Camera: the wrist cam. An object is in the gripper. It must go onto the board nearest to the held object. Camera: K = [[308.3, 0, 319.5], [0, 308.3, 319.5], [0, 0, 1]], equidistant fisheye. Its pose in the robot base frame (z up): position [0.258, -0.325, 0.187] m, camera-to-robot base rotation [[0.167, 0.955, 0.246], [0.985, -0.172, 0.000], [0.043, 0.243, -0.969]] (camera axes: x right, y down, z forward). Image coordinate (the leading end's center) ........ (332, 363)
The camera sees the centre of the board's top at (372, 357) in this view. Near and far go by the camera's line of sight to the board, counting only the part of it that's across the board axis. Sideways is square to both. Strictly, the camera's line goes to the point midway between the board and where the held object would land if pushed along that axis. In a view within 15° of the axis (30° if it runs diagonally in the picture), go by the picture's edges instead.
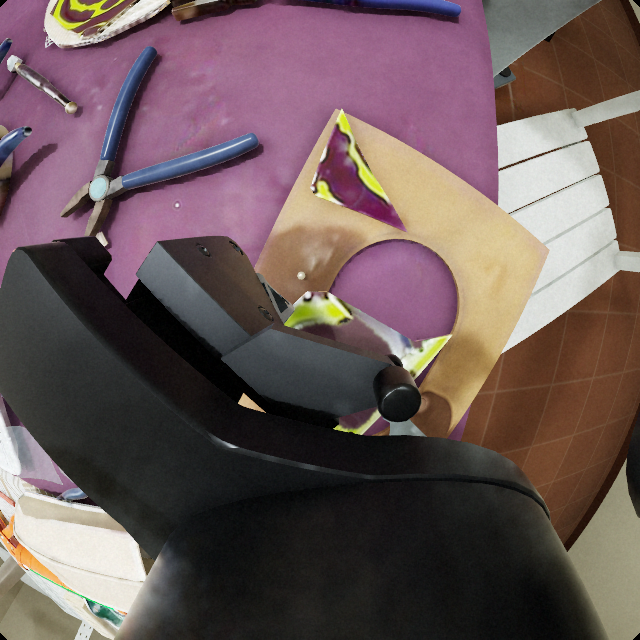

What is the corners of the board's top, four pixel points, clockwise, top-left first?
(335, 107), (550, 249), (385, 516), (184, 449)

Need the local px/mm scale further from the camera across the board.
1.5

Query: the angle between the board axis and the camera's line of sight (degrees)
24 degrees

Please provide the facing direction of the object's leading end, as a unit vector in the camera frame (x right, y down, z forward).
[-0.14, -0.12, 0.98]

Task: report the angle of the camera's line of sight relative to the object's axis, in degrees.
18 degrees

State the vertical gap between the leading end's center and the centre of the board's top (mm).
37 mm

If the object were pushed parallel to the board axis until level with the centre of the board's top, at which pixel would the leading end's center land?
(327, 339)

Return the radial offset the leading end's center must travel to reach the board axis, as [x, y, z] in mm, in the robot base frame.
[16.0, 24.7, 0.0]

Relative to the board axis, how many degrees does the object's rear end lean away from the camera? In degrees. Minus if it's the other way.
-4

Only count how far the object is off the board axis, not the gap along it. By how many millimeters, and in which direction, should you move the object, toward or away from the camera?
21 mm away from the camera

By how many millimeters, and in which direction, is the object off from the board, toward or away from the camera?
21 mm toward the camera

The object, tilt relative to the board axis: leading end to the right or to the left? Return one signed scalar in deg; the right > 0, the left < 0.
-8

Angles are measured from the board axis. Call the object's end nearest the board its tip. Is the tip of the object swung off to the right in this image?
No.

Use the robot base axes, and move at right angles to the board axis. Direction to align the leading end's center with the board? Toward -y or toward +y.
+y
